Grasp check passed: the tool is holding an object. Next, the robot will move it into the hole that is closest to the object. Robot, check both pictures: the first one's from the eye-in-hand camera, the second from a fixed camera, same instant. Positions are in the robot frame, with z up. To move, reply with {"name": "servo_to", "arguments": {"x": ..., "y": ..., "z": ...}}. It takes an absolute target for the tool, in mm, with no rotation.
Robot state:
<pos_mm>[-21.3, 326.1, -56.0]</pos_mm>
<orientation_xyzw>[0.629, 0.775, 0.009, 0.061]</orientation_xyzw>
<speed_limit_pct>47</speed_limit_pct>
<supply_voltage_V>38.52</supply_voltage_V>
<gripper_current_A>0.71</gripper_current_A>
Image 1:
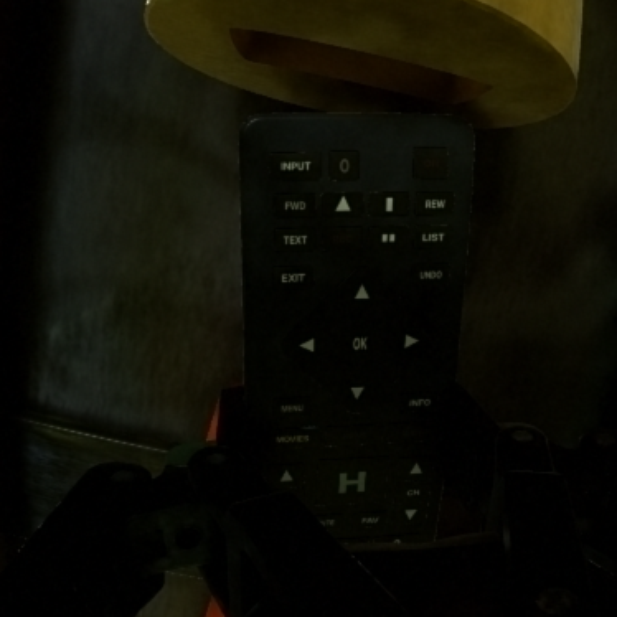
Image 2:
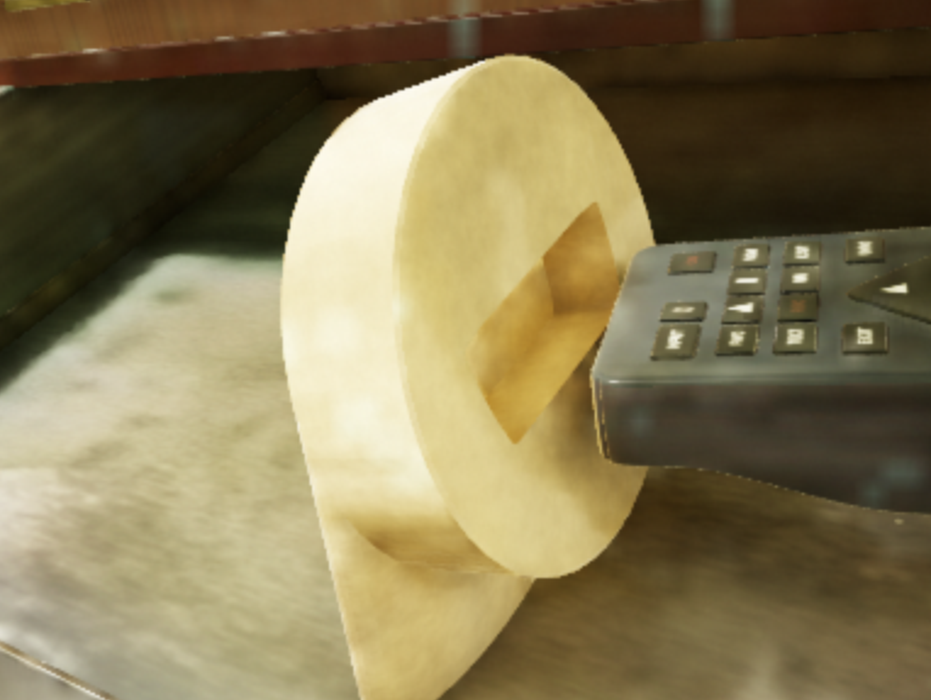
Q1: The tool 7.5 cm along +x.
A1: {"name": "servo_to", "arguments": {"x": 53.7, "y": 326.1, "z": -56.0}}
